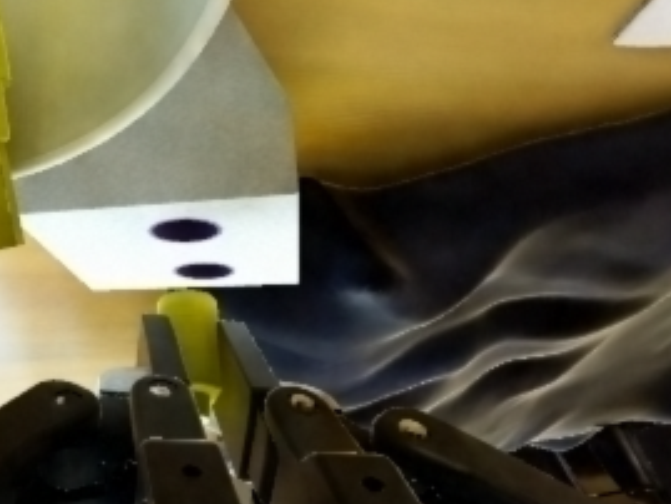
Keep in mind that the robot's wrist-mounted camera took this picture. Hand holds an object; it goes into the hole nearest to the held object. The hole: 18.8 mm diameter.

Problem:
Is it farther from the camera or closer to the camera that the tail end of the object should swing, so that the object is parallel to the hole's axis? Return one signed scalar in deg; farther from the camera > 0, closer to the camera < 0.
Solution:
14
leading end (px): (187, 303)
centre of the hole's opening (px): (185, 231)
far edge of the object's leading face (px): (187, 316)
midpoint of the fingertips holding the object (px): (186, 353)
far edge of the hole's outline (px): (185, 241)
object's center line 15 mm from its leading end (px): (188, 355)
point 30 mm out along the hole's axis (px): (186, 334)
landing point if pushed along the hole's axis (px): (185, 229)
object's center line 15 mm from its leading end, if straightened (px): (188, 359)
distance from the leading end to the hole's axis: 1.7 mm
